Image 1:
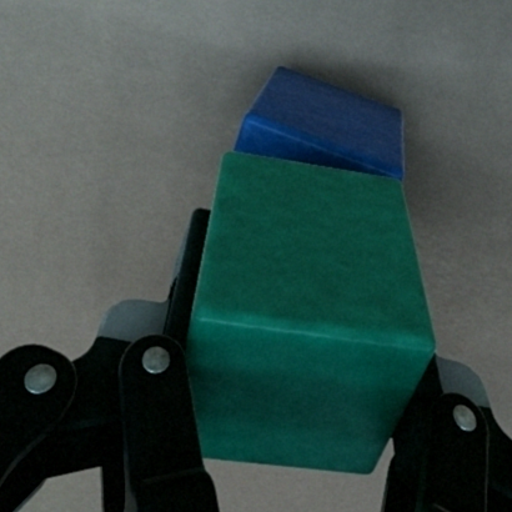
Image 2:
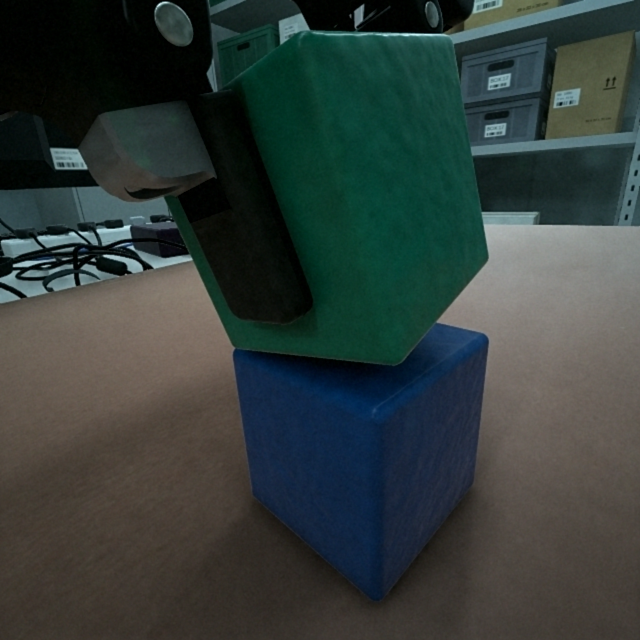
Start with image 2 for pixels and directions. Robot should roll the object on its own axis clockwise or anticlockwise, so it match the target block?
clockwise
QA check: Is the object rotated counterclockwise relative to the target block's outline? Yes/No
Yes
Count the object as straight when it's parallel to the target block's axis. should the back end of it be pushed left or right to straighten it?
right
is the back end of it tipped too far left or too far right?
left
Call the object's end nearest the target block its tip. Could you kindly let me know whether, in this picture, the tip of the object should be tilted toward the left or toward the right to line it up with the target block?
The tip should be tilted toward the left.
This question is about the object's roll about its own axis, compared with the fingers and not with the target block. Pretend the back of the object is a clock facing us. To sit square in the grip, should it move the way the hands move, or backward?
It should move the way the hands move, 6°.
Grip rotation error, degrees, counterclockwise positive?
+6°
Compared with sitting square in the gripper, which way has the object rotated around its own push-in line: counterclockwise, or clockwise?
It has rotated counterclockwise, by 6 degrees.
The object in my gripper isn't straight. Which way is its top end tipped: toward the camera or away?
Toward the camera.
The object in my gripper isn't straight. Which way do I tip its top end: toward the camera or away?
Away from the camera.
